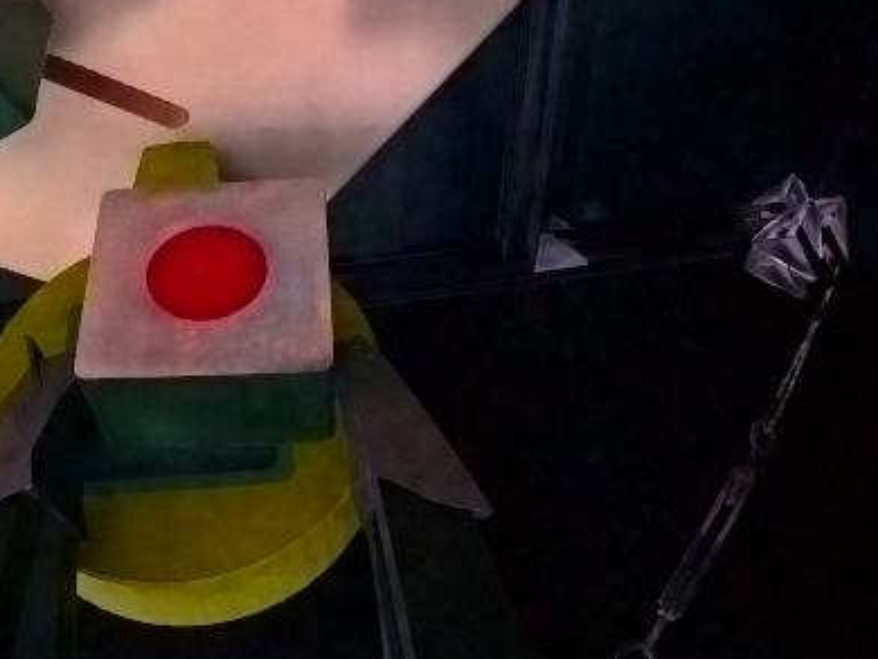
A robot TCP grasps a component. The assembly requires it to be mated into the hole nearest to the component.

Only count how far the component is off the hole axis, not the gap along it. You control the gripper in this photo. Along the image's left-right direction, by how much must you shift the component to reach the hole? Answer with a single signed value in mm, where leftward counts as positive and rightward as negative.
+10 mm
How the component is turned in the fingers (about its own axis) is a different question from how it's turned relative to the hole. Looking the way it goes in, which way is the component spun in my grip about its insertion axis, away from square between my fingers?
Clockwise
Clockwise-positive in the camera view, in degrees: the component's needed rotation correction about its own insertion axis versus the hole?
-3°
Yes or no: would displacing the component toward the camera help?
No
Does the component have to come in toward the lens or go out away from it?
out
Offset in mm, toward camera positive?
10 mm
